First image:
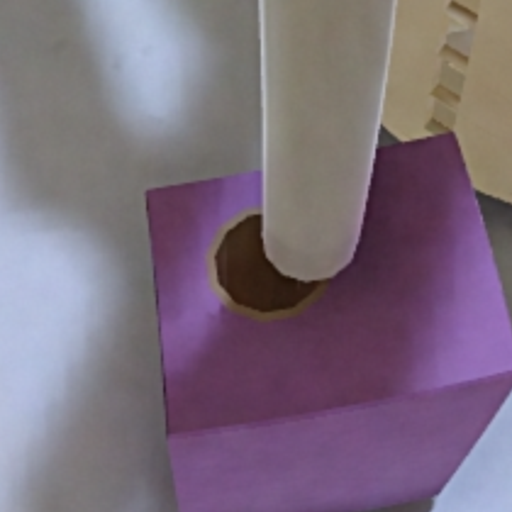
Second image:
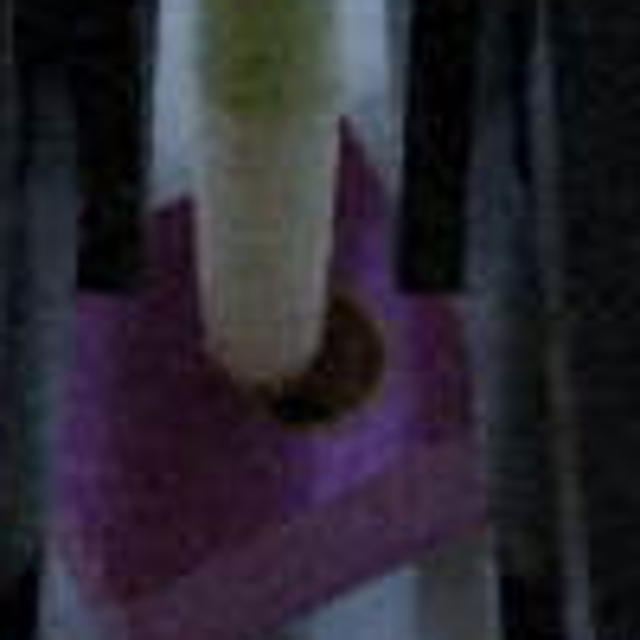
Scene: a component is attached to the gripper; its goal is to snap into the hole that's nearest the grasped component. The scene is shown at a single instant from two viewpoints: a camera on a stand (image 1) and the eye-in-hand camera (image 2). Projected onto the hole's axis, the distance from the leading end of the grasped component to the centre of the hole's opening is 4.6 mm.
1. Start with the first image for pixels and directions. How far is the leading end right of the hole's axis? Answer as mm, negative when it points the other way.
3.0

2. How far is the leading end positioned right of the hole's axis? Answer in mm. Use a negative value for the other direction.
3.0

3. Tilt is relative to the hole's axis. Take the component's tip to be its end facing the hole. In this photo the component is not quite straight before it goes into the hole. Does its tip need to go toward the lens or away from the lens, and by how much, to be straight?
Away from the lens, 2°

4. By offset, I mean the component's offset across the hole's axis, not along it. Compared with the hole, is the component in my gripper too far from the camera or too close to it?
It's too close to the camera.

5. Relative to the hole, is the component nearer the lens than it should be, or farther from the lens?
Nearer
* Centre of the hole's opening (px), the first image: (270, 260)
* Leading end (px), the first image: (309, 247)
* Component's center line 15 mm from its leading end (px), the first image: (320, 132)
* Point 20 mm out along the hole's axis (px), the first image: (273, 119)
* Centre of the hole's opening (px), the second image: (312, 357)
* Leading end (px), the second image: (262, 335)
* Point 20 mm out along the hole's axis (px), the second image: (317, 276)
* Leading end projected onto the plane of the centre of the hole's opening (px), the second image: (262, 352)
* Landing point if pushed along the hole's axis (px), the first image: (306, 274)
